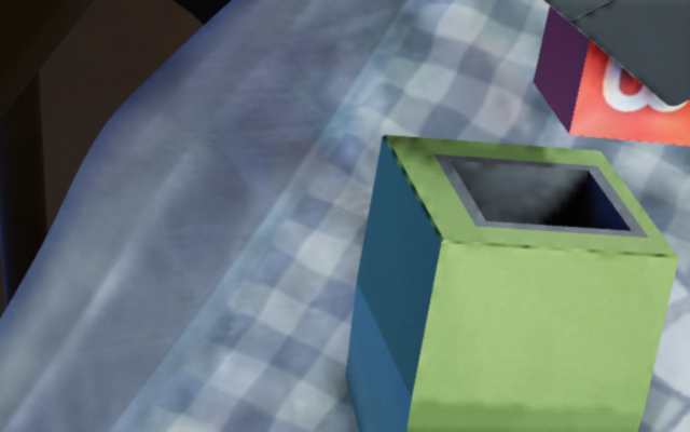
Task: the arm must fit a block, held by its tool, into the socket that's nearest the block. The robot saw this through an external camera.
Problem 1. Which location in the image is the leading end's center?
(616, 114)
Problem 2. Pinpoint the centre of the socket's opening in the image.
(538, 194)
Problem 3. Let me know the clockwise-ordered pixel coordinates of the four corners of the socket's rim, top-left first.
(449, 160), (588, 170), (631, 230), (486, 221)
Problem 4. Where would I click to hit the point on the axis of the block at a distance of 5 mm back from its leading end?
(621, 92)
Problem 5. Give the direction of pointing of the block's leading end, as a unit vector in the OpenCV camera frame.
[-0.17, 0.91, 0.38]
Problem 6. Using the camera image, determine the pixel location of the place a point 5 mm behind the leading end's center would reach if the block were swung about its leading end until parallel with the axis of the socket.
(621, 92)
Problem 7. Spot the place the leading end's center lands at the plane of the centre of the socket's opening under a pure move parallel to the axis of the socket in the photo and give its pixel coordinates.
(597, 205)
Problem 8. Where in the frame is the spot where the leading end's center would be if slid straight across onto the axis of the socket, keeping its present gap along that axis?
(557, 103)
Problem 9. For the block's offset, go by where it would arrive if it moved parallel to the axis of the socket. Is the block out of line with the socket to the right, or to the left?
right
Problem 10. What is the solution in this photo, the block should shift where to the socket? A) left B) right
A
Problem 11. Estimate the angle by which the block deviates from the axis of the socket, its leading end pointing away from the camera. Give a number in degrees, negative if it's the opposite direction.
0
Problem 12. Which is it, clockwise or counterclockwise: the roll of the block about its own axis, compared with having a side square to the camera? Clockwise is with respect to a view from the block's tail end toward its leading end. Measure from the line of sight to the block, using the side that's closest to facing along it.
Counterclockwise
